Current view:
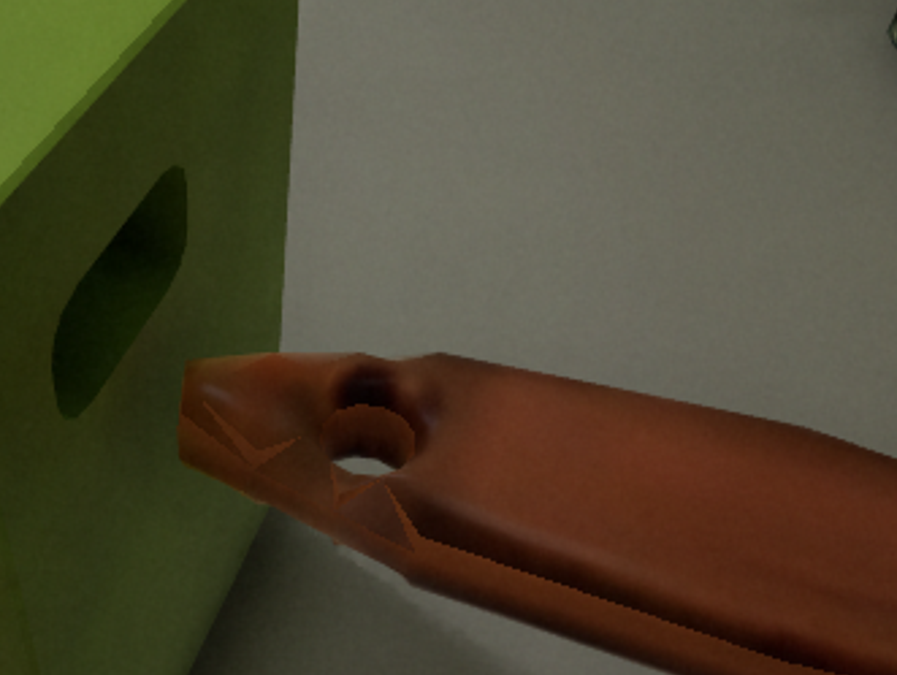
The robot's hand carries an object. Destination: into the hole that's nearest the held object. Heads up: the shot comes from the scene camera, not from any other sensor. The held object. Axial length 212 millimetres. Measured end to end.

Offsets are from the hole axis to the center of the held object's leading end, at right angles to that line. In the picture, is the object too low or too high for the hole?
It's too low in the picture.

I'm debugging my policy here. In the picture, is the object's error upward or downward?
Downward

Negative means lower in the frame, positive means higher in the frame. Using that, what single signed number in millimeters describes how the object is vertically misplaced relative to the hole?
-7 mm

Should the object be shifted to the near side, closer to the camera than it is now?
Yes

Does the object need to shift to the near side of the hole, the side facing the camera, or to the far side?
near

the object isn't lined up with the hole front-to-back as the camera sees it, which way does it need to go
forward, toward the camera
